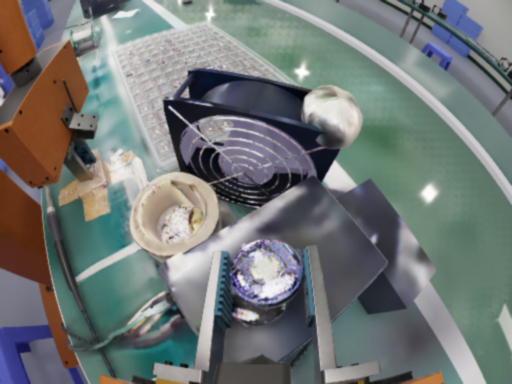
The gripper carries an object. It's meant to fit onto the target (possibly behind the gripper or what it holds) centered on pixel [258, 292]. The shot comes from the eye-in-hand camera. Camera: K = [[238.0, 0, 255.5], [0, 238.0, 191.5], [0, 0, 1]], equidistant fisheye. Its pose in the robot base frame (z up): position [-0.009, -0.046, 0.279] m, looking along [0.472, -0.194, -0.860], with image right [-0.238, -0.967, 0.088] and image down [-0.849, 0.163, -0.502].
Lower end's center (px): (267, 275)
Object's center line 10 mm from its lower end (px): (265, 269)
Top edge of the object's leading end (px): (267, 244)
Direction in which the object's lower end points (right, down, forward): [0.12, 0.65, 0.75]
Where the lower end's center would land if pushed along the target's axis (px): (265, 277)
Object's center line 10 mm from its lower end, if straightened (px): (269, 272)
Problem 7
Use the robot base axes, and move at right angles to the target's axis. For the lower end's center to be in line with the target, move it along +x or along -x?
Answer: -x
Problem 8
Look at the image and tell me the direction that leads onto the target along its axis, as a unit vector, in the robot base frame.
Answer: [0.00, 0.00, -1.00]
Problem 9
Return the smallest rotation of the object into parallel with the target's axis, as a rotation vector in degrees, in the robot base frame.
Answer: [9, -13, 0]
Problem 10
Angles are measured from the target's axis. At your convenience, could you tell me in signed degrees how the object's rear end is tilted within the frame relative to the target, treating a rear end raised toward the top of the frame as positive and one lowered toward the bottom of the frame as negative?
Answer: +10.7°
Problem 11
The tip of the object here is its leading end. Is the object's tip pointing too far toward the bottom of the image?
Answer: Yes
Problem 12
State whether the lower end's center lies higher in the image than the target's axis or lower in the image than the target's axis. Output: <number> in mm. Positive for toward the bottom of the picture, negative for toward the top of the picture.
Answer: -10
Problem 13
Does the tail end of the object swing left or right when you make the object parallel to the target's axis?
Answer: Right
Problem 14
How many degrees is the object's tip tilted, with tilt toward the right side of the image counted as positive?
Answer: 11.6°
